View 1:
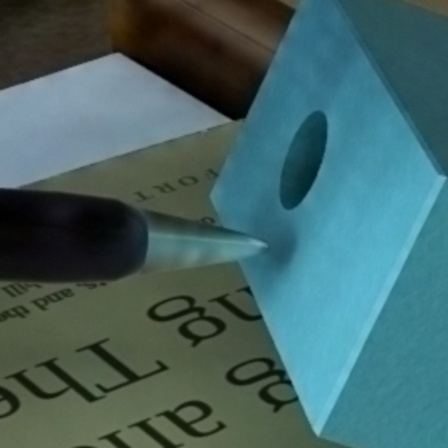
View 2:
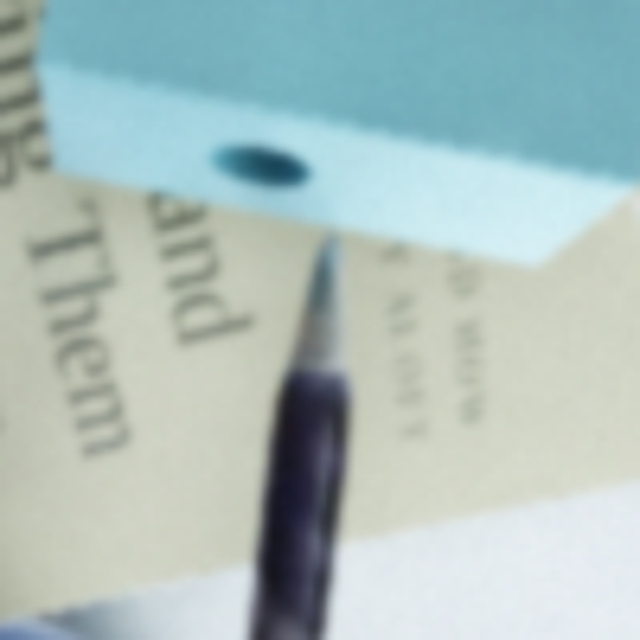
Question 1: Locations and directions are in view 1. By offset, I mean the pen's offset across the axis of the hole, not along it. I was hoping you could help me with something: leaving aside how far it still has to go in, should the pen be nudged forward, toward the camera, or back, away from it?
back
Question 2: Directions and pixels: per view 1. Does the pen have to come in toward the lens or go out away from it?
out
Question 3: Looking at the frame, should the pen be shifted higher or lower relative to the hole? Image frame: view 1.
Higher
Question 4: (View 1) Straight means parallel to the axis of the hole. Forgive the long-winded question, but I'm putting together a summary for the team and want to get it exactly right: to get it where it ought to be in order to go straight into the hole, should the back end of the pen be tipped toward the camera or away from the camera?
Away
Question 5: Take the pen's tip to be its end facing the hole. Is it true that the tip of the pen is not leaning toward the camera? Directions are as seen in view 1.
Yes
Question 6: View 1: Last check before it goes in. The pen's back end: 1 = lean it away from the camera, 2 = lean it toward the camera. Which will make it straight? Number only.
1
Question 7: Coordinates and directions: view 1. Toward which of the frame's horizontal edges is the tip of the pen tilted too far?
Toward the top edge
